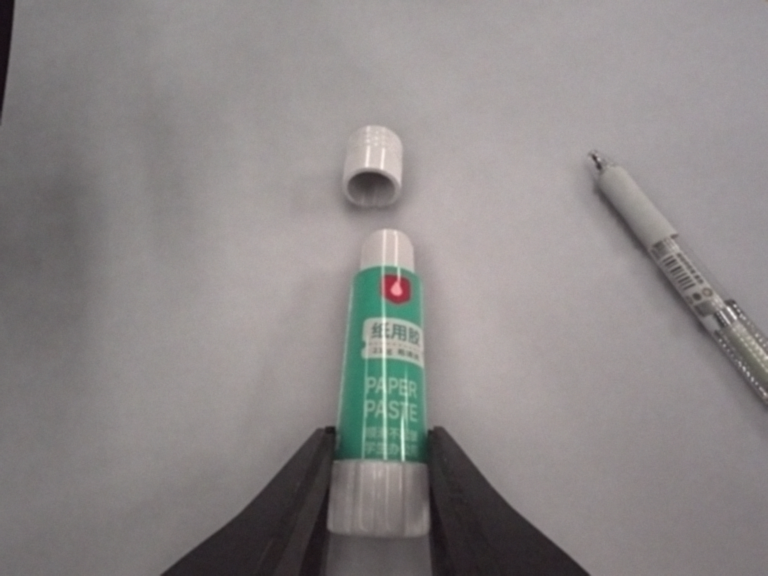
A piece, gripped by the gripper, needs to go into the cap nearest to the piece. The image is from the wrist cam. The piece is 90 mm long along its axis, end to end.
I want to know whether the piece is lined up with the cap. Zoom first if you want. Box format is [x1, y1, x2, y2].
[200, 150, 590, 540]
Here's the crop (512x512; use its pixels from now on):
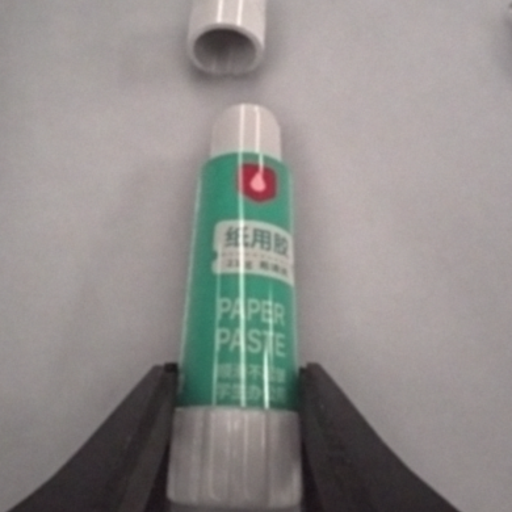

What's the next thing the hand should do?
Tilt the piece's back end 6° away from the viewer, pivoting on its leading end. Move the piece 8.5 mm to the left and 2.6 mm away from the viewer. Then push it straight in.

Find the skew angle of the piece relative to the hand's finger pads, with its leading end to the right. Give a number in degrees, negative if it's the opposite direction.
+1
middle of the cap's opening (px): (224, 52)
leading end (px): (246, 123)
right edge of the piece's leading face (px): (276, 125)
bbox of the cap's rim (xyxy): [193, 28, 256, 73]
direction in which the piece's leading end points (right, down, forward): [0.03, -0.85, 0.53]
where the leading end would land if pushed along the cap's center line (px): (251, 48)
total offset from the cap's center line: 8.9 mm
